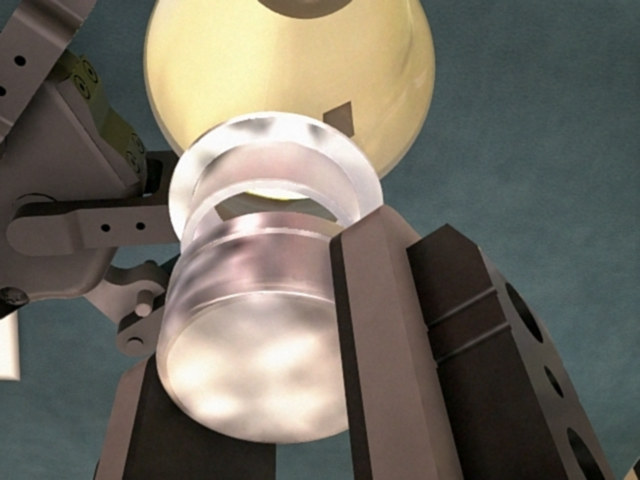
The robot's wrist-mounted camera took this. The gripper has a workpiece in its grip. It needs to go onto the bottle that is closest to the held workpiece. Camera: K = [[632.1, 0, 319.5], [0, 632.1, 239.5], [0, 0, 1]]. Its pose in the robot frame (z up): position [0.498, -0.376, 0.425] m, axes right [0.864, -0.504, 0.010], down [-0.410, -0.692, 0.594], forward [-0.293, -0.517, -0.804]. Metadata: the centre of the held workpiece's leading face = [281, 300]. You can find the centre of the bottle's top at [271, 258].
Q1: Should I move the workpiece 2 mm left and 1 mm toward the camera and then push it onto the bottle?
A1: Yes. It's already straight, so go ahead.
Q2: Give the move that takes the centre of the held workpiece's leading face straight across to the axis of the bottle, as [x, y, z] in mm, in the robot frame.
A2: [-1.0, 1.5, 0.0]
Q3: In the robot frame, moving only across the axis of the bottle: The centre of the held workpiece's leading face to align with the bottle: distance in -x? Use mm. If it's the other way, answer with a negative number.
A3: 1
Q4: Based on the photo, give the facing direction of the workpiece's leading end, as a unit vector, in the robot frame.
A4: [0.01, 0.02, -1.00]
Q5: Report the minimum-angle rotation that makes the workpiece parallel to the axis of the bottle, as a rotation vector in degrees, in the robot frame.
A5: [-1, 1, 0]
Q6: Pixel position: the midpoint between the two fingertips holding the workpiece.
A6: [299, 371]
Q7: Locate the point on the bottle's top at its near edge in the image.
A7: [276, 179]
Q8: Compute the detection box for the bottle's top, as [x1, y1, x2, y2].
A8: [178, 179, 362, 324]
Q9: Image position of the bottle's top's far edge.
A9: [267, 324]
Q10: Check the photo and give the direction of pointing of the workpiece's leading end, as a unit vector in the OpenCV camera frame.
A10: [-0.01, -0.61, 0.79]
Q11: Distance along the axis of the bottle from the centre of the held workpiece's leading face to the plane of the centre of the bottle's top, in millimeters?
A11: 8 mm
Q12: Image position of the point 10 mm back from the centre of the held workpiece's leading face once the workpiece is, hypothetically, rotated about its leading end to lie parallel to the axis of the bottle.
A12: [277, 359]
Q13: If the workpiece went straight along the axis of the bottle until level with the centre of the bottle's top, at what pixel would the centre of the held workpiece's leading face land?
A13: [283, 262]
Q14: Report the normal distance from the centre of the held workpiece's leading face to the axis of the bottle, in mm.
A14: 2 mm
